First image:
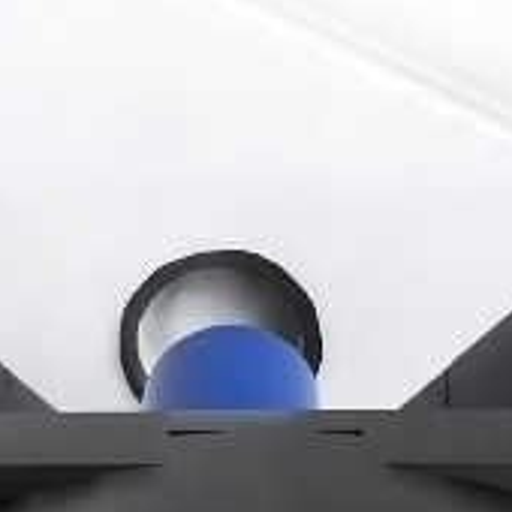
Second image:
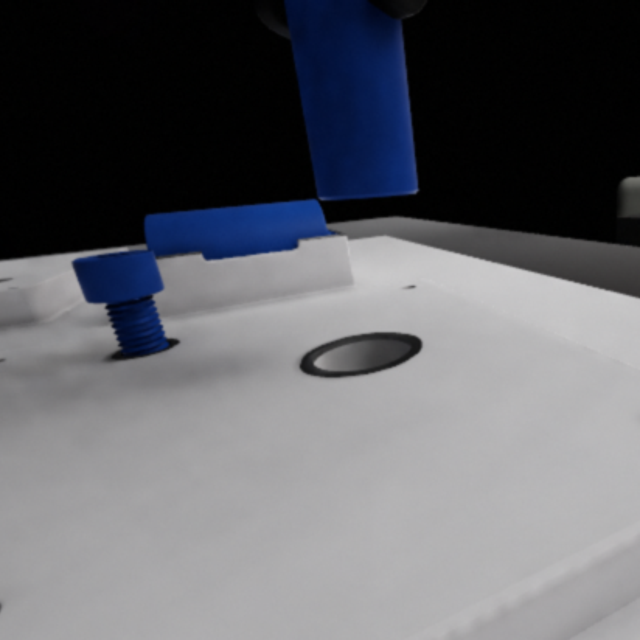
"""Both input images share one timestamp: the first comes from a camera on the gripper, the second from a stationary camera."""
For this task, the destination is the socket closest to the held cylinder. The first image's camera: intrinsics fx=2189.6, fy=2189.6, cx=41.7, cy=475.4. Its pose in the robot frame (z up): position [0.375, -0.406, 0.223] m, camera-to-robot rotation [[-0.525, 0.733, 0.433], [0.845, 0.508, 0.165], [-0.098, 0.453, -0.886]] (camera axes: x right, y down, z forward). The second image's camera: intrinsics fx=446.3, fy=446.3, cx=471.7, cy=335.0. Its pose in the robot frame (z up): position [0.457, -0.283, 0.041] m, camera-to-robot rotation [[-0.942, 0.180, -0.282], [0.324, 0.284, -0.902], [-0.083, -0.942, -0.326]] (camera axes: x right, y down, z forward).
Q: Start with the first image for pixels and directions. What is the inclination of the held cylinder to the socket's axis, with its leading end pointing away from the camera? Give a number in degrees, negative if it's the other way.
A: 0

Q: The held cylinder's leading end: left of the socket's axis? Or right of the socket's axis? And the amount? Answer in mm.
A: Right, 1 mm

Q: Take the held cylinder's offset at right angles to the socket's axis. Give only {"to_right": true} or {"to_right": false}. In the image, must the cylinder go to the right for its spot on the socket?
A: {"to_right": false}

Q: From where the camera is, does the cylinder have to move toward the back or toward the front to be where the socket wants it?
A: back

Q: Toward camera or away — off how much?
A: 5 mm toward the camera.
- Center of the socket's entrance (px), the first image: (219, 344)
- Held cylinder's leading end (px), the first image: (231, 404)
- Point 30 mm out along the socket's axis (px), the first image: (211, 476)
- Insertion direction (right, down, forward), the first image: [0.10, -0.45, 0.89]
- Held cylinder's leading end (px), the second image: (369, 196)
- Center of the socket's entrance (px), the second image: (362, 351)
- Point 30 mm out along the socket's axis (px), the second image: (331, 172)
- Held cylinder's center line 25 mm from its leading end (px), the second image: (345, 18)
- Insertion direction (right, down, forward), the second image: [0.08, 0.94, 0.33]
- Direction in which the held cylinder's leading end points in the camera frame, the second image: [0.07, 0.94, 0.33]
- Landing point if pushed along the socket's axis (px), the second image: (391, 343)
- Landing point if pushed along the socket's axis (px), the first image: (236, 296)
